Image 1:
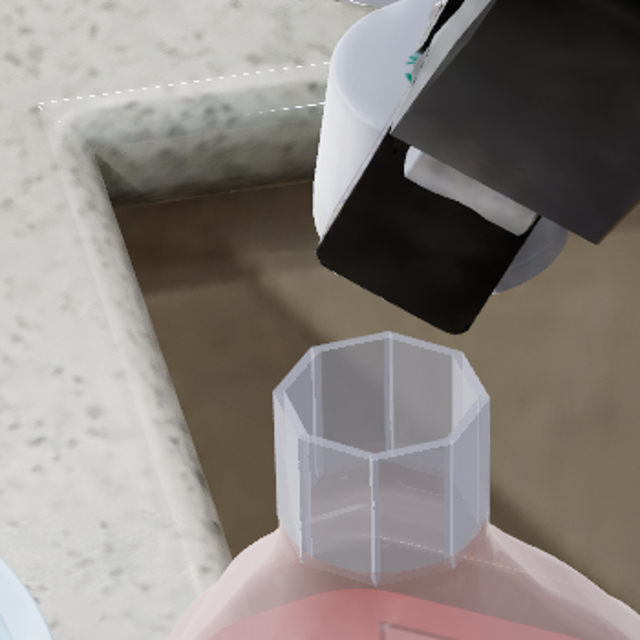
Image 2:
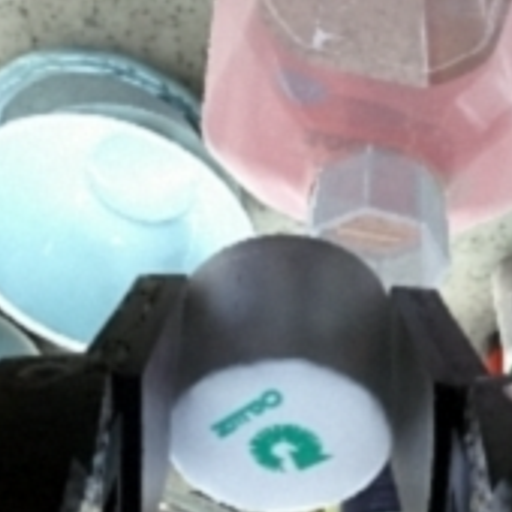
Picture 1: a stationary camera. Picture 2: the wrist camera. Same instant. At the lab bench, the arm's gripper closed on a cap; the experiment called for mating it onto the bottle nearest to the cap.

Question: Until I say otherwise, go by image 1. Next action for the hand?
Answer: Tilt the cap's back end 3 degrees left and 7 degrees away from the camera, pivoting on its leading end. Shift the cap 7.9 mm left and 11.7 mm towards the camera. Then slide it straight on.
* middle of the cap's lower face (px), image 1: [442, 213]
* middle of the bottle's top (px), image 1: [381, 394]
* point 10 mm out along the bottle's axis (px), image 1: [380, 330]
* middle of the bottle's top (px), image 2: [372, 268]
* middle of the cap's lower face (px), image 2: [284, 319]
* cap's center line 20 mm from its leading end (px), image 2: [280, 422]
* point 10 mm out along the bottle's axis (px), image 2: [370, 308]
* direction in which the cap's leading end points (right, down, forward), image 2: [0.00, -0.50, 0.87]
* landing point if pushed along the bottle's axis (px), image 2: [299, 240]
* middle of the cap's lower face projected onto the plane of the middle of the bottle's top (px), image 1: [442, 339]
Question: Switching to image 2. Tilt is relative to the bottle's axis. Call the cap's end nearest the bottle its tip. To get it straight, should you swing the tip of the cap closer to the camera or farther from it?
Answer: closer
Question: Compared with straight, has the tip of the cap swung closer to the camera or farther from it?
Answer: farther
